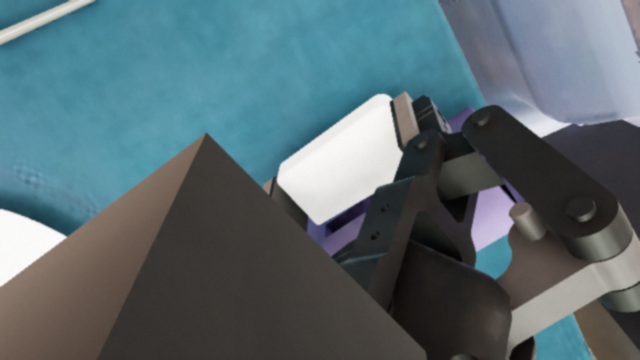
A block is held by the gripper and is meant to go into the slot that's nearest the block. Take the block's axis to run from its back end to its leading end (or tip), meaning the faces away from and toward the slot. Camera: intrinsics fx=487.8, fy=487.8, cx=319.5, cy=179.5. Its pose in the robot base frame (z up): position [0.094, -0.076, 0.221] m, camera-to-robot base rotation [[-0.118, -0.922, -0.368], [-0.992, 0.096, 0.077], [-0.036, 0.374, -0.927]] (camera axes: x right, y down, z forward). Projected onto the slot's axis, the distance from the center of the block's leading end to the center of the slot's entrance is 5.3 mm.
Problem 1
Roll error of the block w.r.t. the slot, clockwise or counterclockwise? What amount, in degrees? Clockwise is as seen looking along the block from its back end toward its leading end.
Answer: Clockwise, 7 degrees
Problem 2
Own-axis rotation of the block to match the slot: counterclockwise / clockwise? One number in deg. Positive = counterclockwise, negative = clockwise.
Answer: 7
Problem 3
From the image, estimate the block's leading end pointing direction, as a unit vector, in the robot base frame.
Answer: [-0.85, -0.51, -0.14]
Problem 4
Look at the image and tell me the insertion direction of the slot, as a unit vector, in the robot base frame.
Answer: [-0.86, -0.51, 0.00]
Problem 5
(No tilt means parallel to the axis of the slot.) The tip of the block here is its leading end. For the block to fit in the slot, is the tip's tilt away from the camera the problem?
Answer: Yes
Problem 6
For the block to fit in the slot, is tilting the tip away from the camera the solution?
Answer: No
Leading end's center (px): (371, 187)
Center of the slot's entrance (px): (379, 195)
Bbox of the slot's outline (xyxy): [325, 152, 439, 238]
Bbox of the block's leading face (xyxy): [317, 146, 431, 226]
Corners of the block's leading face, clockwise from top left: (319, 210), (427, 146), (431, 161), (317, 226)
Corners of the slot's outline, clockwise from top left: (325, 224), (433, 152), (439, 163), (325, 238)
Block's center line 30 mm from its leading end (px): (327, 136)
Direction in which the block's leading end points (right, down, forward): [0.61, 0.68, 0.40]
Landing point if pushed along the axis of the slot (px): (378, 196)
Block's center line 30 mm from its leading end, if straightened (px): (328, 132)
